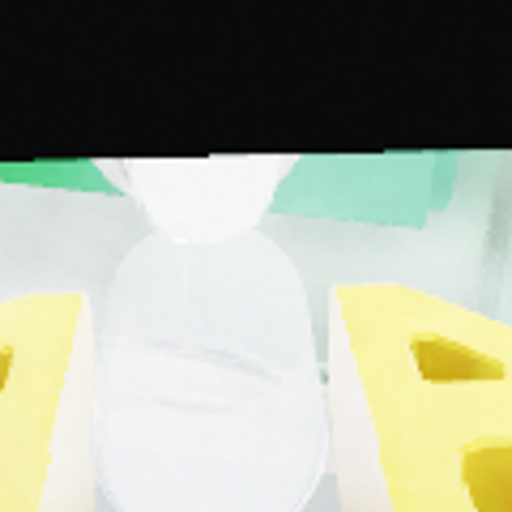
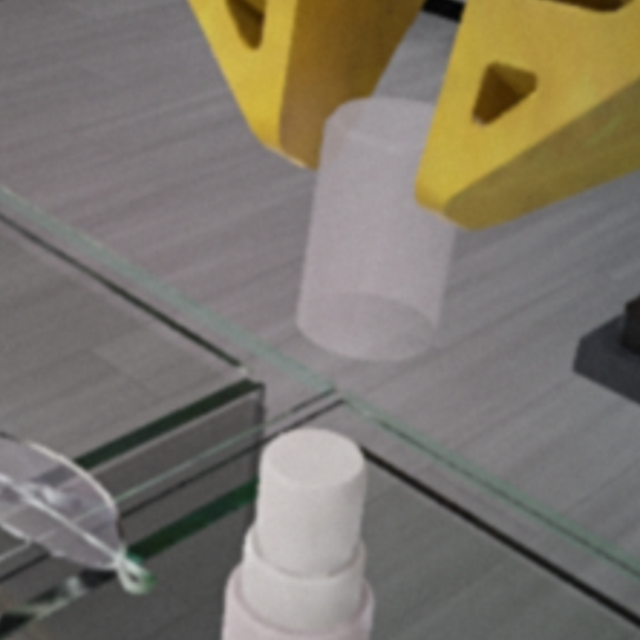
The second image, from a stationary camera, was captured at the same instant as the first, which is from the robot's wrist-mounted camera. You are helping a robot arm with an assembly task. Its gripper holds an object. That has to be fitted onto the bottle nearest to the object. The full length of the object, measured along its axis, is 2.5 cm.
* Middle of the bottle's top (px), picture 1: (203, 180)
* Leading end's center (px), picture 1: (206, 317)
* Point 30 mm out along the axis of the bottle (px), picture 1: (207, 275)
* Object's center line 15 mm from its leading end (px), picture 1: (207, 390)
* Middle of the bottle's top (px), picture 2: (315, 456)
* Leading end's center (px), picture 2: (366, 325)
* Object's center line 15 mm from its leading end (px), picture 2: (386, 206)
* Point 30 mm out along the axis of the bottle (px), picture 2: (343, 231)
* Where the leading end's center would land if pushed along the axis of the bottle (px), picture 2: (351, 428)
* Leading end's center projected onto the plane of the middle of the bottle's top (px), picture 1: (204, 266)

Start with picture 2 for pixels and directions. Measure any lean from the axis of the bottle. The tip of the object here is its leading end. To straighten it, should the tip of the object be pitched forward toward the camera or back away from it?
The tip should be pitched back away from the camera.

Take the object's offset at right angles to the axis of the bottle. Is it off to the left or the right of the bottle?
right

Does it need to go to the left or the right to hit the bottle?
left

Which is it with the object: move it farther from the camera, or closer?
Move it closer to the camera, 6.8 mm.

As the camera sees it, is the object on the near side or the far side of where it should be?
the far side

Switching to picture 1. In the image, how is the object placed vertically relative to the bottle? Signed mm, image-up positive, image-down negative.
-7.8 mm
